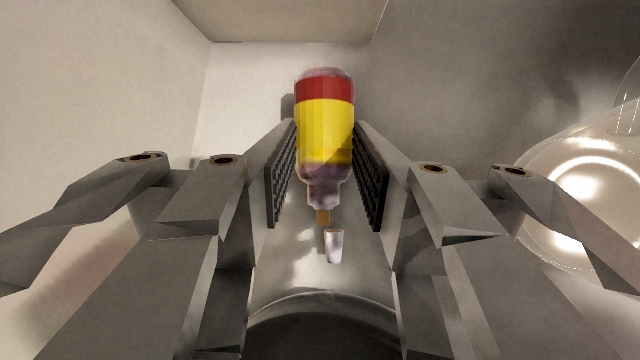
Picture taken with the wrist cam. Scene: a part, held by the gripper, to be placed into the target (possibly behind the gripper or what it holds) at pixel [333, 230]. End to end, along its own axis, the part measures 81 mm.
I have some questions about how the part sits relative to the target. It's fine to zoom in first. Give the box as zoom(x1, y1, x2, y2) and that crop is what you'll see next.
zoom(250, 150, 350, 250)
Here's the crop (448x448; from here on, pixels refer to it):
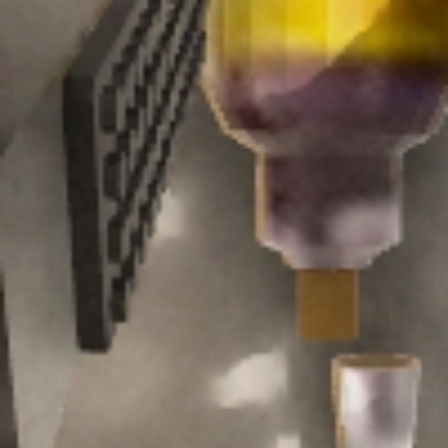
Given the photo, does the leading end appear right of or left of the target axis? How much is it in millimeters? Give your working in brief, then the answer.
Leading end at [328, 335], target at [375, 362]
Gap along the axis ≈ 2.7 mm
Pushed straight in, it lands at [328, 356]
Its miss has a component of 47.3 px left
Scale that way ≈ 8.25 px/mm
Offset = 47.3 / 8.25 = 5.7 mm
Answer: 5.7 mm left
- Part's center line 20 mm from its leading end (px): [329, 172]
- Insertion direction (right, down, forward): [0.00, 1.00, -0.01]
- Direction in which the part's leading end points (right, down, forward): [-0.01, 1.00, 0.01]
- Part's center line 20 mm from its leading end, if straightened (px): [328, 172]
